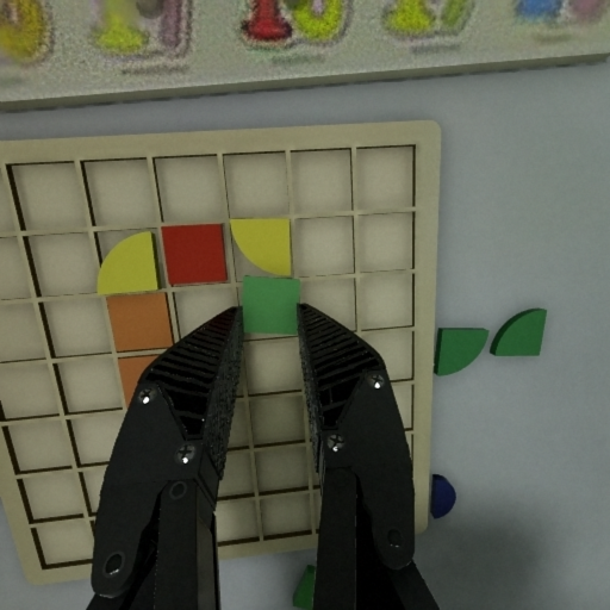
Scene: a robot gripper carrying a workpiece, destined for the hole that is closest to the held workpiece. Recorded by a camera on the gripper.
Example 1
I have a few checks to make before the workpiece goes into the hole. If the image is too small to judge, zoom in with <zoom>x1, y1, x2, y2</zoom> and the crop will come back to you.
<zoom>190, 230, 350, 390</zoom>
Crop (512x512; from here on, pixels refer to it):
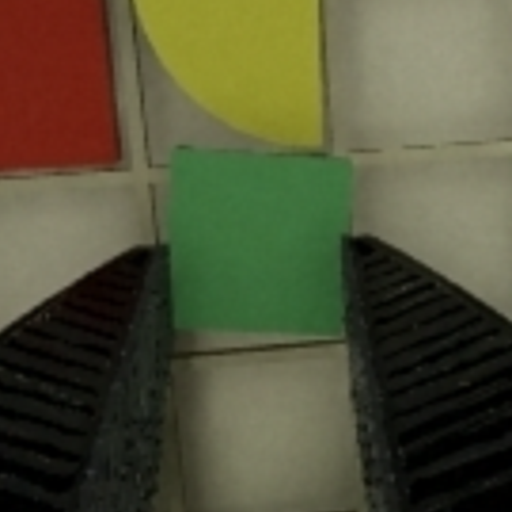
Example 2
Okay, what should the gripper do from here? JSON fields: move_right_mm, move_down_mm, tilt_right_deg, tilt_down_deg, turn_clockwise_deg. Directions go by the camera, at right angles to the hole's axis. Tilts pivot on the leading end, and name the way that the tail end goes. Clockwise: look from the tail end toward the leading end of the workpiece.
{"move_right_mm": -1.6, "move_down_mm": 4.3, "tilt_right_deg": 1, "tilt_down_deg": 1, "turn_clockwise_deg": -8}
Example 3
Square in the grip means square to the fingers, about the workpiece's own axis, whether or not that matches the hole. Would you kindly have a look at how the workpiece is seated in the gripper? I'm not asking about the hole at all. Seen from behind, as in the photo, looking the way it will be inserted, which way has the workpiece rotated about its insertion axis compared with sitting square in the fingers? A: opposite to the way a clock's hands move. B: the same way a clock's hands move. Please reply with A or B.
B
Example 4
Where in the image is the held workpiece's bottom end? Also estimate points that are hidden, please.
(259, 239)
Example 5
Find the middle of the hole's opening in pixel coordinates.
(250, 265)
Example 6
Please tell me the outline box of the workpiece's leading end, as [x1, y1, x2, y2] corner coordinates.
[168, 146, 352, 329]
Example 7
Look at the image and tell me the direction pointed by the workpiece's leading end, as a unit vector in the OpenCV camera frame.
[-0.06, -0.16, 0.99]
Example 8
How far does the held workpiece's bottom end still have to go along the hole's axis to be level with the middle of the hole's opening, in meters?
Can't tell exactly from nearly end-on: about 0.0000 to 0.0140 m. A look from the side would help.
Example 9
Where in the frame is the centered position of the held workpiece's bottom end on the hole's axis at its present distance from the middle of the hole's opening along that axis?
(249, 267)
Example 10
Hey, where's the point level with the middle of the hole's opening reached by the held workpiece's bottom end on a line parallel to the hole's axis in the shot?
(260, 237)
